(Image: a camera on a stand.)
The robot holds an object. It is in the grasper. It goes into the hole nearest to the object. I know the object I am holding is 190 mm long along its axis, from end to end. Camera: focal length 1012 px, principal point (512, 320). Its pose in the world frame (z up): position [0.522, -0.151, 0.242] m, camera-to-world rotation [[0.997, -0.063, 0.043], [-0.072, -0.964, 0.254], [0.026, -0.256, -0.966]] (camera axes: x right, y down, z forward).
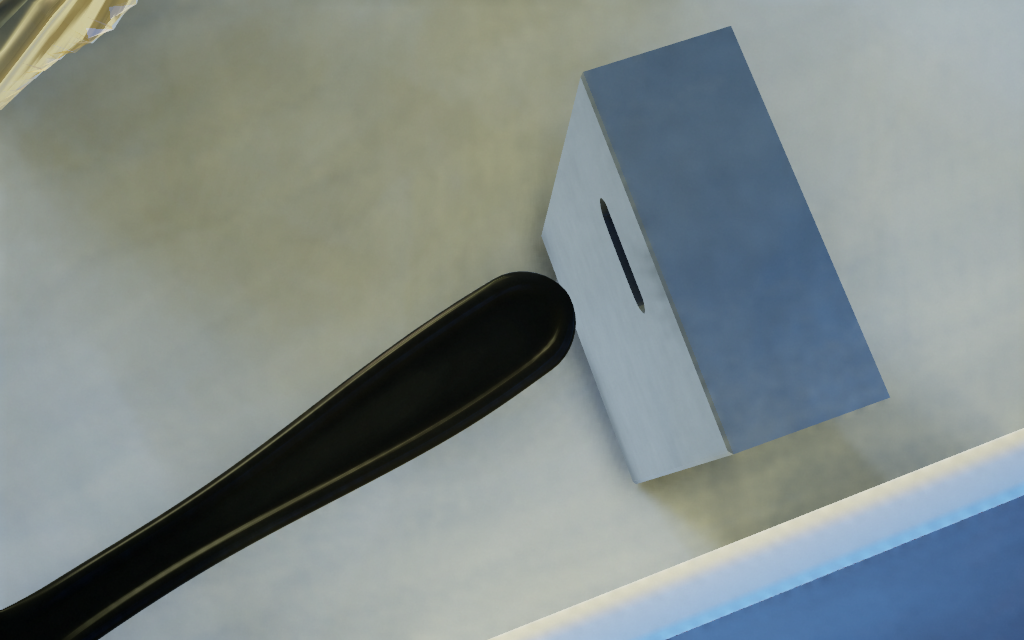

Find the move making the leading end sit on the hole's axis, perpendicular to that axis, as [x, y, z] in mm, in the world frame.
[-0.6, 2.2, 4.1]
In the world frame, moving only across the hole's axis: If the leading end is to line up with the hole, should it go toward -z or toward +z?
+z
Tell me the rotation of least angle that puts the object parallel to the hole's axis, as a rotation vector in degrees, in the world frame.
[-2, 6, -14]
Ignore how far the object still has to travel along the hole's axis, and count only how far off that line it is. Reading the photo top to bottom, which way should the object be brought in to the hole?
Toward the top
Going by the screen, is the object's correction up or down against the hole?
The correction is up on the screen.
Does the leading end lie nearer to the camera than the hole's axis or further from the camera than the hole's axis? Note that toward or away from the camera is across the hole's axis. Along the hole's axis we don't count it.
Further
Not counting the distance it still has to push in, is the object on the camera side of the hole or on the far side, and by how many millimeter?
On the far side, 3.4 mm.
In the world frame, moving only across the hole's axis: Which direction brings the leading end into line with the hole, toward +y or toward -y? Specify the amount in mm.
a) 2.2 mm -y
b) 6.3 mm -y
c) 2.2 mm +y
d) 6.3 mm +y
c
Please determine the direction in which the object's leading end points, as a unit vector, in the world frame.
[0.87, 0.49, 0.10]
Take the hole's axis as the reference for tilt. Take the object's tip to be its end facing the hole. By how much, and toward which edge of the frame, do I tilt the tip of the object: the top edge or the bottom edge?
15° toward the bottom edge
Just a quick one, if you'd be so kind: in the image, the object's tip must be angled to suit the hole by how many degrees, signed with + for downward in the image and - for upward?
+15°
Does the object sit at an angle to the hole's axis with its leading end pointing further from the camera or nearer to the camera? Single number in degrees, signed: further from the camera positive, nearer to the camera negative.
-2
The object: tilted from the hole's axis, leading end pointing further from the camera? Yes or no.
No
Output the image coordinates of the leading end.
(566, 293)
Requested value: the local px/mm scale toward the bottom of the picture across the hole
5.7
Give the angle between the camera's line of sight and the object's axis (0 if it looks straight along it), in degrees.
83°
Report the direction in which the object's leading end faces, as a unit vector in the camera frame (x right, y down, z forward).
[0.83, -0.55, 0.06]
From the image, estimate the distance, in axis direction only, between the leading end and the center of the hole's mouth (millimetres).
10.8 mm
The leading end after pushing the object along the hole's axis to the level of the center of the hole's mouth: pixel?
(623, 274)
